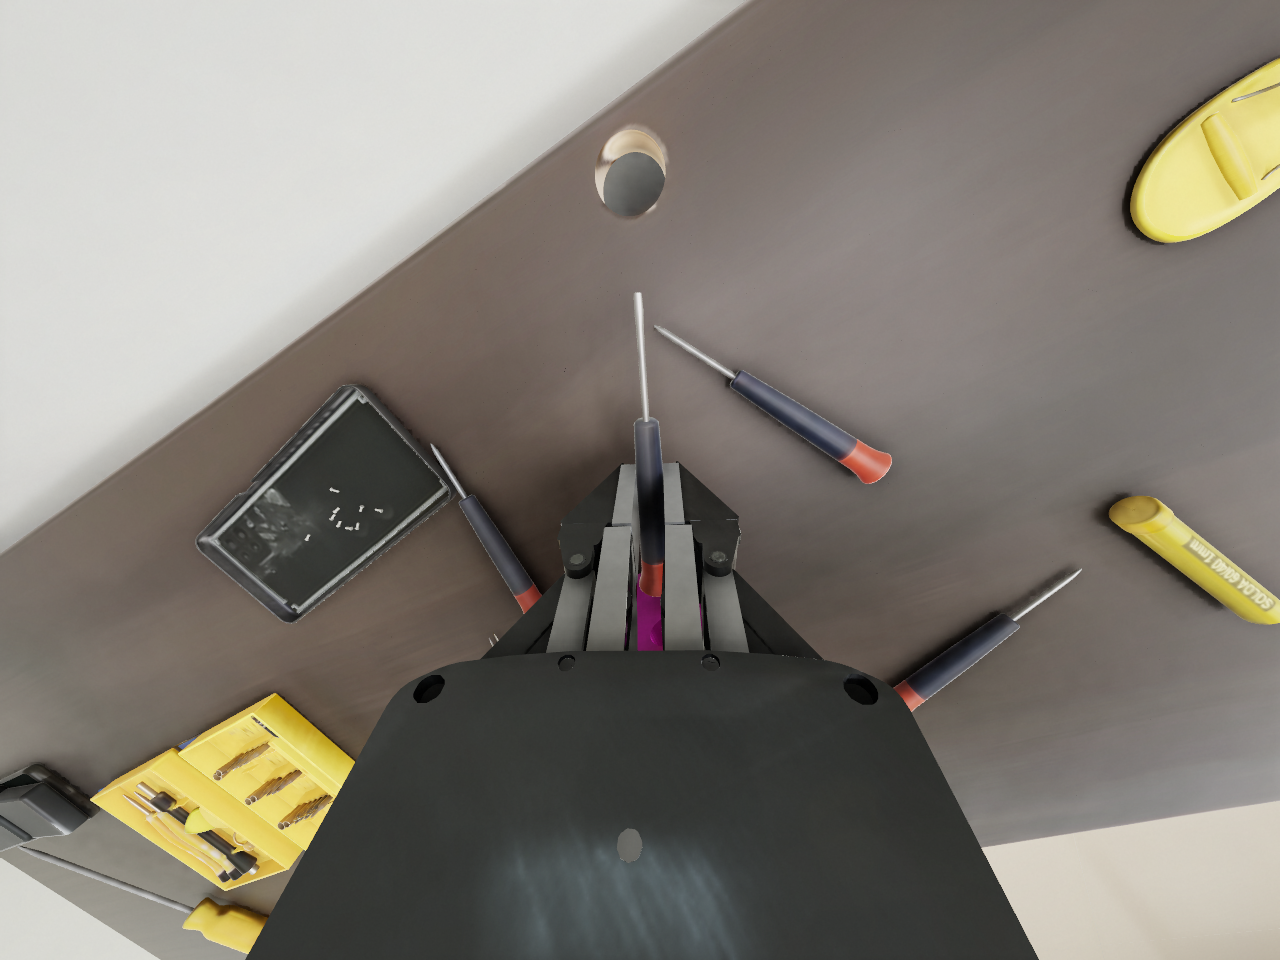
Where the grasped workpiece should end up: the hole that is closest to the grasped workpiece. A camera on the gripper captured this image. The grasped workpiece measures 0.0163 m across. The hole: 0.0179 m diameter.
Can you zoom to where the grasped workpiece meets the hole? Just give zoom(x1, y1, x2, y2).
zoom(520, 460, 750, 690)
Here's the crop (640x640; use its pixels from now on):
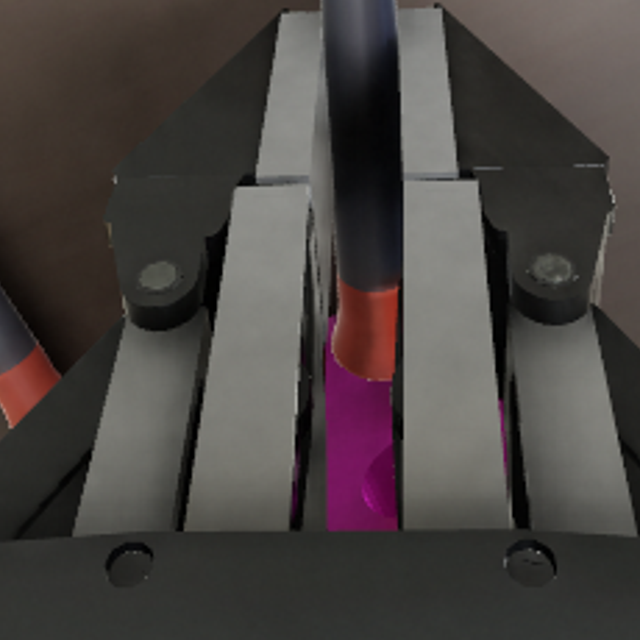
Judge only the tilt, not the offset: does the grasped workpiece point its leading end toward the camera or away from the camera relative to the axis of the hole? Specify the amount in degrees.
away, 16.2°
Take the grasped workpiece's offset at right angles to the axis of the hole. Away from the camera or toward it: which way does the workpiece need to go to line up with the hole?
toward
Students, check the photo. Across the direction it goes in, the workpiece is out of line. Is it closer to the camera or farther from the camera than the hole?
Farther
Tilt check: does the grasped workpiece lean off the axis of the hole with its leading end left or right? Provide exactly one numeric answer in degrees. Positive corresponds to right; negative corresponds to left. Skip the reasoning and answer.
-15.0
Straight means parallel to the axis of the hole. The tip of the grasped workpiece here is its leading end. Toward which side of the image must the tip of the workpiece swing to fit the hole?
Right
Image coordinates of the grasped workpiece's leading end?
(381,345)
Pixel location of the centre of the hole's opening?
(417,471)
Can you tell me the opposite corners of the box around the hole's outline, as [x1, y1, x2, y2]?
[362, 428, 474, 518]
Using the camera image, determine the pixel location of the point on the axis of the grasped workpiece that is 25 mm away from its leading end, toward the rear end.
(373,227)
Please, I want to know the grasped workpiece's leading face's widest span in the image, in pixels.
99 px
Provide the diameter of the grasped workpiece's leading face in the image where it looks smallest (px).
73 px
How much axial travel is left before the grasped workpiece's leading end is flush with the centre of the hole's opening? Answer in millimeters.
11 mm
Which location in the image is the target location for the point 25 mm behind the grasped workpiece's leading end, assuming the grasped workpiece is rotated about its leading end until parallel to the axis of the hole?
(322,219)
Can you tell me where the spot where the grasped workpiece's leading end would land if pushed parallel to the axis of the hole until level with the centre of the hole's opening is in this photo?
(405,397)
